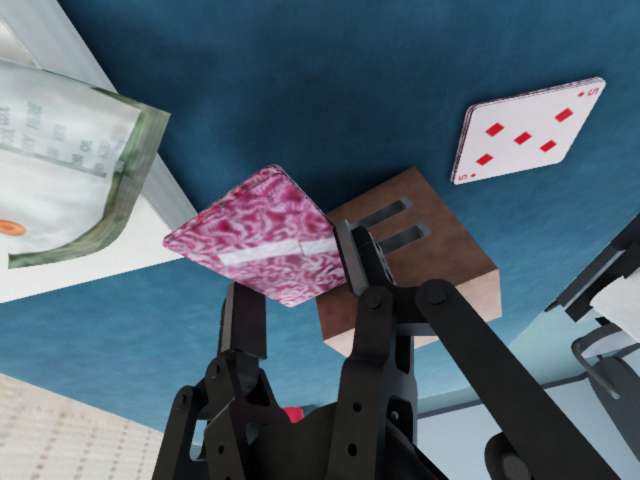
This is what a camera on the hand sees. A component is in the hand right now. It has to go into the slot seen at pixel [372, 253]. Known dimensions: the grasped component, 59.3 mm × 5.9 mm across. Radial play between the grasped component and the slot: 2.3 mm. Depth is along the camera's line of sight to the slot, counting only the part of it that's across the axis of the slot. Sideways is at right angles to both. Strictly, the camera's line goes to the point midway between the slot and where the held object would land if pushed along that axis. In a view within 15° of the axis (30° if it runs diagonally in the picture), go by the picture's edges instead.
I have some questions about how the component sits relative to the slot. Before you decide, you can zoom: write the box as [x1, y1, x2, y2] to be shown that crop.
[130, 60, 450, 380]
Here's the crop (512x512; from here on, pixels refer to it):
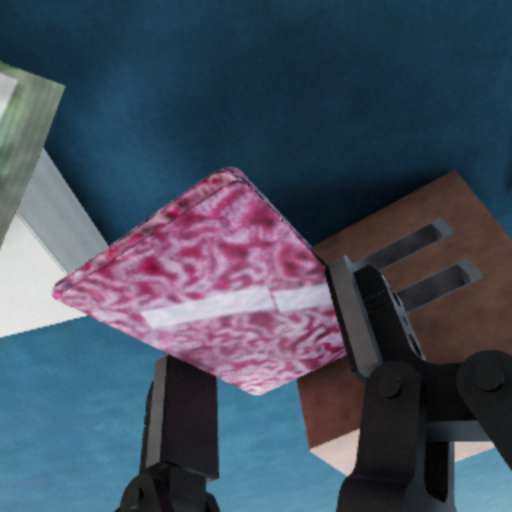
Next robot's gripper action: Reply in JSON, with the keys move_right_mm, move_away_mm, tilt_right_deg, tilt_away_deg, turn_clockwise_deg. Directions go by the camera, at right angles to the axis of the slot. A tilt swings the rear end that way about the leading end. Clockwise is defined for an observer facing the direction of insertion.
{"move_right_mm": 33.3, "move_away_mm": 1.3, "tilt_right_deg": 5, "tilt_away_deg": 5, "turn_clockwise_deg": -1}
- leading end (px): [317, 361]
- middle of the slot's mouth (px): [387, 309]
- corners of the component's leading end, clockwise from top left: [258, 382], [380, 323], [385, 336], [260, 396]
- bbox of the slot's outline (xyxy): [316, 267, 470, 349]
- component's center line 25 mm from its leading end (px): [282, 336]
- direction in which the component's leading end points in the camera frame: [0.51, 0.46, 0.73]
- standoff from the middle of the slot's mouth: 4.0 mm
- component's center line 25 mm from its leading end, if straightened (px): [284, 328]
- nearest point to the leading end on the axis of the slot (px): [383, 303]
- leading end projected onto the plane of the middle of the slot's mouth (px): [322, 365]
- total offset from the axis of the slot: 33.3 mm
